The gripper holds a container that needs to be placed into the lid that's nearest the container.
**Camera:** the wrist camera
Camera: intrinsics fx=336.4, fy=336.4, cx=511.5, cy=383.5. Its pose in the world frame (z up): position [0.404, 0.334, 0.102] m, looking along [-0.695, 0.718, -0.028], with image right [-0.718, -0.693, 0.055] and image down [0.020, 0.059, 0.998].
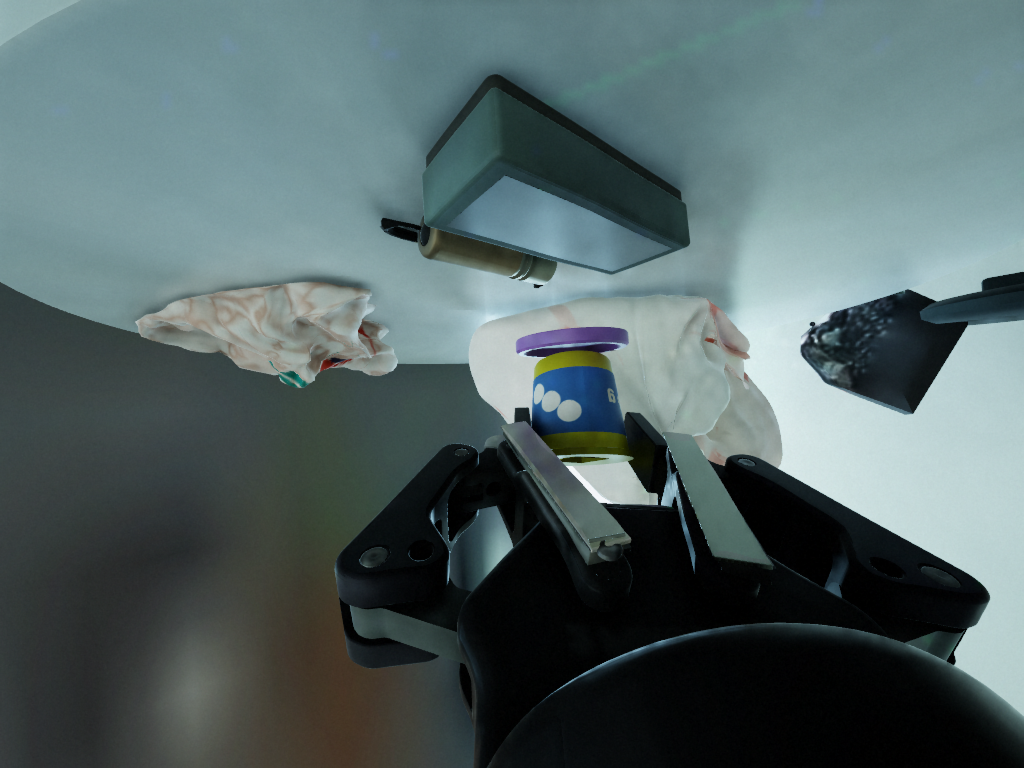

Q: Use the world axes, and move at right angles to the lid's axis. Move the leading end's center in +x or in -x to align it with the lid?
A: +x
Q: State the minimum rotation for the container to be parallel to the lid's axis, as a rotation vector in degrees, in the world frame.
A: [-11, -14, 0]
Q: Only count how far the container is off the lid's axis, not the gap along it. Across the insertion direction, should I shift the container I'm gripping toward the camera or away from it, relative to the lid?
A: I should shift it toward the camera.
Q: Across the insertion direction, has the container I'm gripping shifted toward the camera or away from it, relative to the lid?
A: It has shifted away from the camera.
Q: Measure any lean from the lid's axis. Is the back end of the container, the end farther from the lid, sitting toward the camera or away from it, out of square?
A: Toward the camera
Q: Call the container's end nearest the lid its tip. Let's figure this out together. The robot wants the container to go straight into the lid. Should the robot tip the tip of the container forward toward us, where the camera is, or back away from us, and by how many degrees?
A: Forward toward us, 17.6 degrees.
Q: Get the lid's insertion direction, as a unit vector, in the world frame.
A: [0.00, 0.00, -1.00]
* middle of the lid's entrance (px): (570, 350)
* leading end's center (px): (571, 365)
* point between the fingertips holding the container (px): (574, 425)
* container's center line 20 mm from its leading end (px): (574, 403)
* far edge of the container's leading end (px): (572, 378)
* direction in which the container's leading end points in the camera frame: [-0.01, -0.94, 0.33]
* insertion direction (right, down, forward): [-0.05, -1.00, 0.03]
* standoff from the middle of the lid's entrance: 6.0 mm
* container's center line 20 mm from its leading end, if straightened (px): (574, 405)
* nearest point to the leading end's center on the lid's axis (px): (571, 363)
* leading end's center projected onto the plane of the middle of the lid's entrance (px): (571, 353)
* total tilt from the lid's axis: 17.6 degrees
